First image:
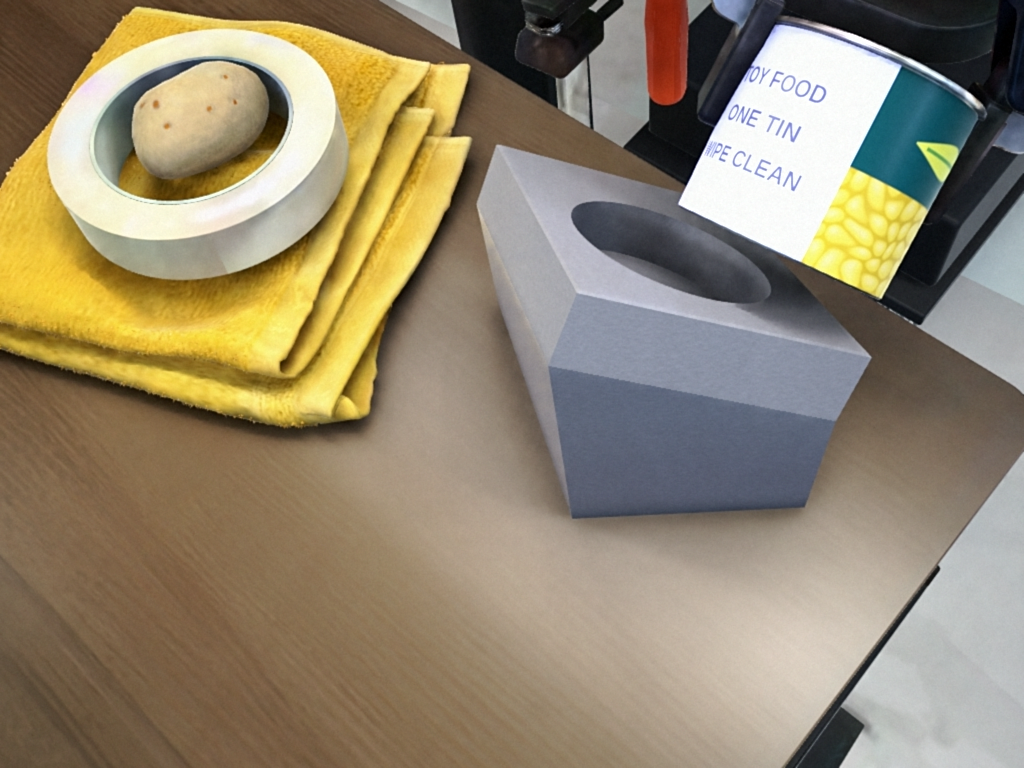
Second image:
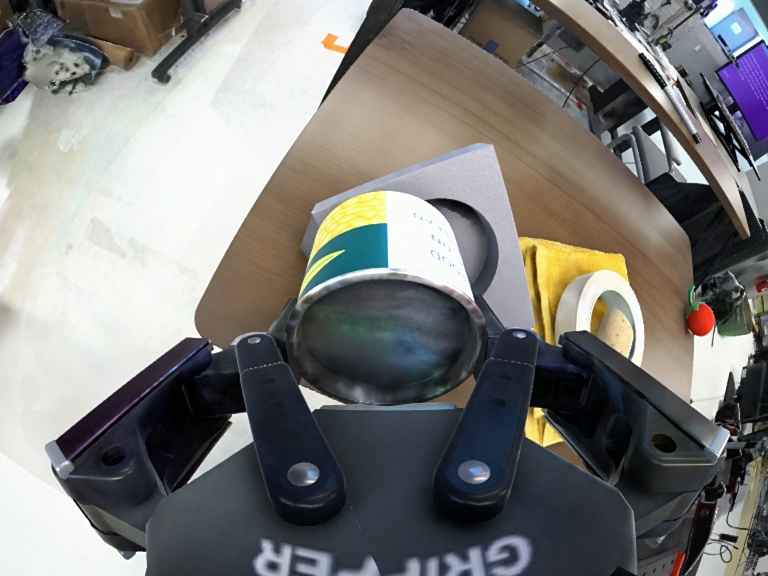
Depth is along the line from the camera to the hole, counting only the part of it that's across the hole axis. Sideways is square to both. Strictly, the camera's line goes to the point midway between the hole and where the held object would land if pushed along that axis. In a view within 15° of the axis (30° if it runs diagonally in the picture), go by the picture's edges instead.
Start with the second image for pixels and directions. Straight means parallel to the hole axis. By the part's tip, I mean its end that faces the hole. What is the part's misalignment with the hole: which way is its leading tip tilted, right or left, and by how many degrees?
Right, 10 degrees
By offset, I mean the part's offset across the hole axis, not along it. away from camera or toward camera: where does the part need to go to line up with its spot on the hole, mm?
away from camera, 19 mm
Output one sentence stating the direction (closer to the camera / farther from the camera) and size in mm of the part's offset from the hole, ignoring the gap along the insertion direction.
The part is 19 mm closer to the camera.
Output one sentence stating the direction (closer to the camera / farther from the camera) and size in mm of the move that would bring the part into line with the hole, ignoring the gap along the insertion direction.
Move it 19 mm farther from the camera.
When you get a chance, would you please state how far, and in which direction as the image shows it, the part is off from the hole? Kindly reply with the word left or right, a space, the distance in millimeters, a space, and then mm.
left 21 mm
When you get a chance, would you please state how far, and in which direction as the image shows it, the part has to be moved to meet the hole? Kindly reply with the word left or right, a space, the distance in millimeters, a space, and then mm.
right 21 mm
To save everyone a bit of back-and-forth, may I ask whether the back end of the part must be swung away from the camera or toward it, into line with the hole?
Toward
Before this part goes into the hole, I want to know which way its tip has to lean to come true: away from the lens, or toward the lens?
Away from the lens
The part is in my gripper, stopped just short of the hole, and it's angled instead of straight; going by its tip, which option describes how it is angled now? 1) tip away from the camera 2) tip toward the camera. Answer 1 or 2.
2
